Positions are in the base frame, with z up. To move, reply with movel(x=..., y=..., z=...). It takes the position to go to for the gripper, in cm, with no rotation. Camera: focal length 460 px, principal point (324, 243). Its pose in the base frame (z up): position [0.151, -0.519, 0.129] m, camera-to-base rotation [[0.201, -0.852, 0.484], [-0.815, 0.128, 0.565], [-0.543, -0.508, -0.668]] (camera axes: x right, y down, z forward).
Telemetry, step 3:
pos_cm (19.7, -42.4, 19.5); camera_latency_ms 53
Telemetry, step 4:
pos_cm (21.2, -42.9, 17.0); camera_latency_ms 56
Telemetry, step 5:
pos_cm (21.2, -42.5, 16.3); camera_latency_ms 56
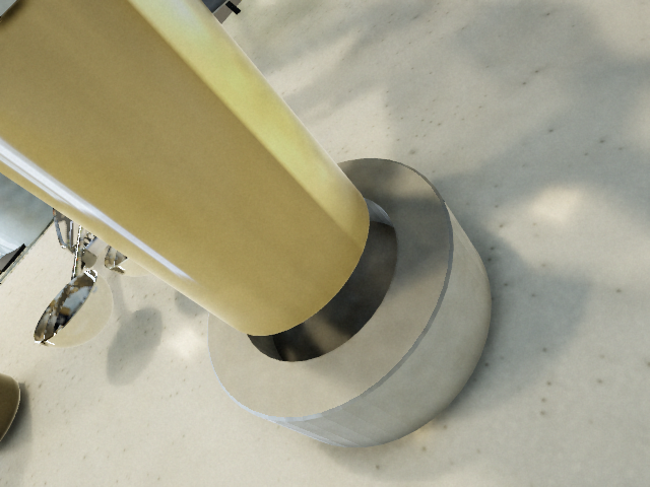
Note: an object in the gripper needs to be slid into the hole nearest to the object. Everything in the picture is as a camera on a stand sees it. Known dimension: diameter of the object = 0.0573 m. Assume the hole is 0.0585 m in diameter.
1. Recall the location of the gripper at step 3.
(19.7, -42.4, 19.5)
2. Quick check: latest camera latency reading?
56 ms
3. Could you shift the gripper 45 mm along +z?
movel(x=21.2, y=-42.5, z=20.8)
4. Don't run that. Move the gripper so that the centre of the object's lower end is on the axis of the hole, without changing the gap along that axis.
movel(x=20.9, y=-43.0, z=16.3)
